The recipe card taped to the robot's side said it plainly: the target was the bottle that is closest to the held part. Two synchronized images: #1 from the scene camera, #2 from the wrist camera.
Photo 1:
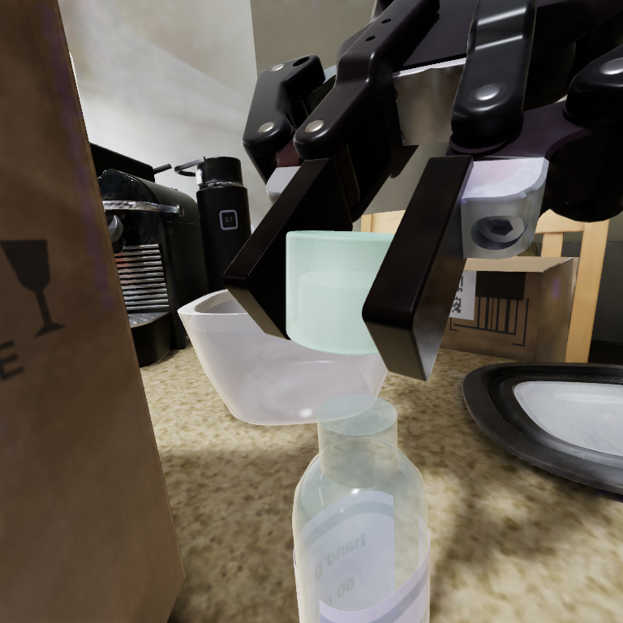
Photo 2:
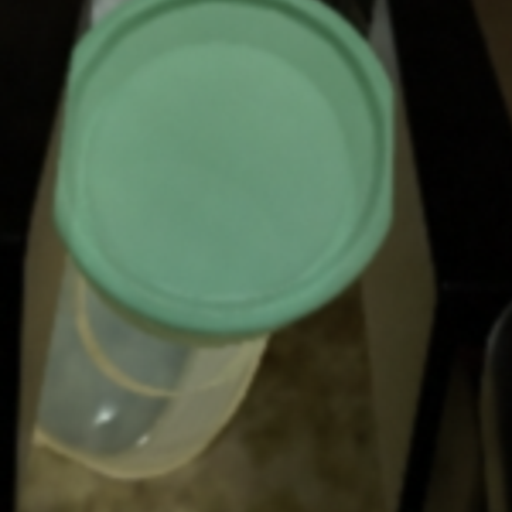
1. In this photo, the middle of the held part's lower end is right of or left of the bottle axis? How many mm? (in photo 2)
0.8 mm left
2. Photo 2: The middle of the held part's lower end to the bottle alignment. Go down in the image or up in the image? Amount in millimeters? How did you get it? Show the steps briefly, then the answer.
Leading end at (211, 194), bottle at (182, 289)
Gap along the axis ≈ 21.3 mm
Pushed straight on, it lands at (176, 231)
Its miss has a component of 57.7 px up in the image
Scale that way ≈ 10.39 px/mm
Offset = 57.7 / 10.39 = 5.6 mm
Answer: 5.6 mm down
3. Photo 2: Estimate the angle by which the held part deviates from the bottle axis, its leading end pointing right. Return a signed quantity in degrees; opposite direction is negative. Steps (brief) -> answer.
Leading end at (211, 194)
20 mm back along its center line: (225, 144)
If it were straight, that would be at (258, 143)
The difference has a component of 32.4 px left
At about 14.51 px/mm, that's 32.4 / 14.51 = 2.2 mm
Its tail end leans asin(2.2 / 20) = 6° that way, so its leading end points right
Answer: 6
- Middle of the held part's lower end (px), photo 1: (344, 333)
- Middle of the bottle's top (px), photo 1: (356, 412)
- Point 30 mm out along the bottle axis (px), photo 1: (350, 288)
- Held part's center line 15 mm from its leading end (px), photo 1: (348, 261)
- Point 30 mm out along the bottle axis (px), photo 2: (238, 248)
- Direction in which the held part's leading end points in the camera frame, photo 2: [-0.12, 0.34, 0.93]
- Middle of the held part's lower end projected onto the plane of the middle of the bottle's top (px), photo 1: (349, 424)
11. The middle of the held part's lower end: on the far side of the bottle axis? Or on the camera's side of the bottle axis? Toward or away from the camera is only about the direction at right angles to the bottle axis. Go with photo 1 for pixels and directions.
Camera's side
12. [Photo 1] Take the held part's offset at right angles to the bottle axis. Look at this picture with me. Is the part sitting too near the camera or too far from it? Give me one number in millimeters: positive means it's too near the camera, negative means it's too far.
+5.3 mm
